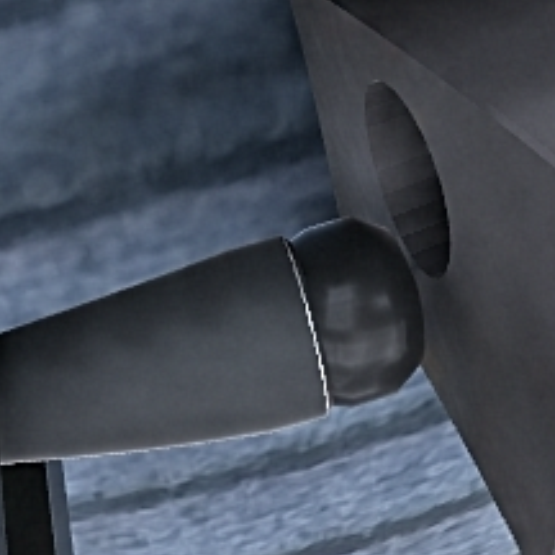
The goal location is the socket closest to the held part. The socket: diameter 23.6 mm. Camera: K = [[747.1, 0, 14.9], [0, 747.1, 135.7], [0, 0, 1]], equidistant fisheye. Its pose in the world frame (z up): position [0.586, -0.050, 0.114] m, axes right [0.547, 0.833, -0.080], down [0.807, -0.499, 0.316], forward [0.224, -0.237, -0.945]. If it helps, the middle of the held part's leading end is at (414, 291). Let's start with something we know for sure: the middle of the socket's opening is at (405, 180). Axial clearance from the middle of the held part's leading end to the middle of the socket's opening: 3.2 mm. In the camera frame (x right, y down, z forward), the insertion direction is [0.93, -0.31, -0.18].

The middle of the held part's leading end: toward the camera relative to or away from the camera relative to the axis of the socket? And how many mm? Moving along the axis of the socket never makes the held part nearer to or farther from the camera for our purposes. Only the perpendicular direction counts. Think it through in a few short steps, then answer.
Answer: Leading end at (414, 291), socket at (405, 180)
Gap along the axis ≈ 3.2 mm
Pushed straight in, it lands at (439, 281)
Its miss has a component of 0.8 px toward the camera
Scale that way ≈ 2.48 px/mm
Offset = 0.8 / 2.48 = 0.3 mm
Answer: toward, 0.3 mm
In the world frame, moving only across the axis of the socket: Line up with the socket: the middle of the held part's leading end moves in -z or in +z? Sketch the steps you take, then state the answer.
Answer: Move down in the image ≈ -12.2 mm, along [0.82, -0.18, 0.54]
Move away from the camera ≈ 0.3 mm, along [0.53, -0.12, -0.84]
z: -12.2 × 0.54 + 0.3 × -0.84 = -6.8 mm
Answer: -z
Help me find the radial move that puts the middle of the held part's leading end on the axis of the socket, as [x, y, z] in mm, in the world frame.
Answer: [-9.8, 2.2, -6.9]
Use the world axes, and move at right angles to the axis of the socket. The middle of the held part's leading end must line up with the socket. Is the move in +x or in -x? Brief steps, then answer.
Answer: Move down in the image ≈ -12.2 mm, along [0.82, -0.18, 0.54]
Move away from the camera ≈ 0.3 mm, along [0.53, -0.12, -0.84]
x: -12.2 × 0.82 + 0.3 × 0.53 = -9.8 mm
Answer: -x
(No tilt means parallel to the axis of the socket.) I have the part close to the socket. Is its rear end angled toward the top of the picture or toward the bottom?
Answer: Top
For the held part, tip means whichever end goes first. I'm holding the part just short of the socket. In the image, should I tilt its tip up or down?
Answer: Up
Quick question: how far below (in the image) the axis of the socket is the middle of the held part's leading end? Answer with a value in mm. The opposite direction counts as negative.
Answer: +12.2
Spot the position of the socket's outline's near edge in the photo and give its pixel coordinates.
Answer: (433, 160)
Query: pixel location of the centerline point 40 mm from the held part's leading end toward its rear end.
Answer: (76, 384)
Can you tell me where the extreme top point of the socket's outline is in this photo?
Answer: (369, 84)
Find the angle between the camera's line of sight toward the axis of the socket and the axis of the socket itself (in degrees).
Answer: 73°
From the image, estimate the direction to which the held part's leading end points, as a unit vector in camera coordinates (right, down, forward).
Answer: [0.93, -0.29, -0.24]
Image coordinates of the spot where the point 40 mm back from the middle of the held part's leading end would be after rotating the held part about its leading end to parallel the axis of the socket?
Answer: (76, 399)
